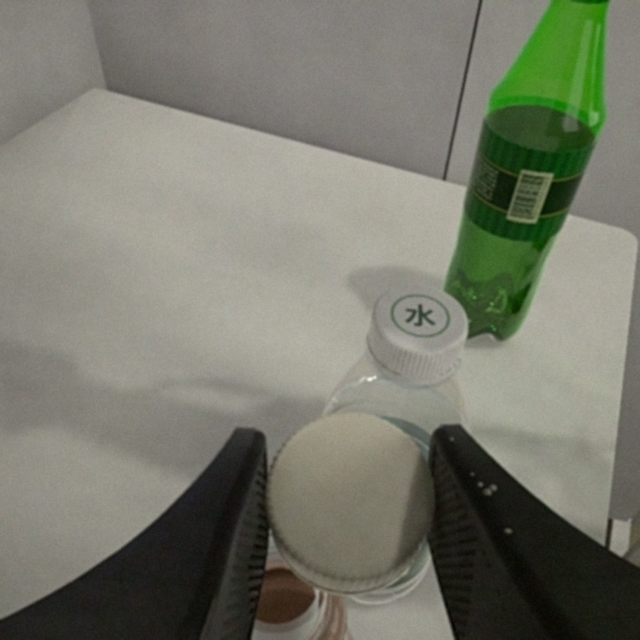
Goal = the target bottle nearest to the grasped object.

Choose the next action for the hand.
Tilt the grasped object's rear end 2 degrees to the right and 12 degrees away from the viewer, pivoting on its bottom. Shift the grasped object 0.0150 m to the left. Then push it straight on.

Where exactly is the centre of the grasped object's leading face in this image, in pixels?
(347, 511)

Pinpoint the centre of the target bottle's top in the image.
(276, 578)

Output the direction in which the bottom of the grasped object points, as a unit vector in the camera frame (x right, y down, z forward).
[0.01, 0.54, 0.84]

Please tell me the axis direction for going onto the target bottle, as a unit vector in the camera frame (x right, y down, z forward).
[-0.03, 0.69, 0.72]

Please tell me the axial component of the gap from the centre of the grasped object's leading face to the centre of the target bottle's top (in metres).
0.0360

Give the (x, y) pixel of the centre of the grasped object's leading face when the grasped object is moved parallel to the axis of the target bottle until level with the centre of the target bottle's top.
(337, 580)
